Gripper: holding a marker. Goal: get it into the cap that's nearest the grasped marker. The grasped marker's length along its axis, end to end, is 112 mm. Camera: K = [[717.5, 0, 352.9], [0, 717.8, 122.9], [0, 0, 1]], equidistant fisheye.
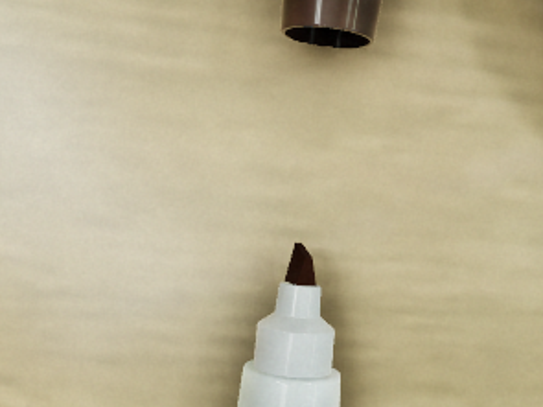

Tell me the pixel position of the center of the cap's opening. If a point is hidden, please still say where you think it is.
(327, 37)
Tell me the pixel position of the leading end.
(302, 243)
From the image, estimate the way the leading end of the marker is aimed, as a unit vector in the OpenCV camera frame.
[0.10, -0.99, 0.12]
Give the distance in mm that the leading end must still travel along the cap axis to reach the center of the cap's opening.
33.3 mm
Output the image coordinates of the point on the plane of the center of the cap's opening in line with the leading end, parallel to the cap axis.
(325, 40)
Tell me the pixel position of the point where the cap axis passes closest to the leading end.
(304, 244)
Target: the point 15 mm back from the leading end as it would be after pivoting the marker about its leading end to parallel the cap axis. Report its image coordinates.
(293, 334)
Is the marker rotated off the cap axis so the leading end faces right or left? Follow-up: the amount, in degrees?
0 deg
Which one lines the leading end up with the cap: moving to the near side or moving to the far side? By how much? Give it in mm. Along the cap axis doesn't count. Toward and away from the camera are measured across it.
near side, 2.0 mm
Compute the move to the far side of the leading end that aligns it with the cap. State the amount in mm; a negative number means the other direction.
-2.0
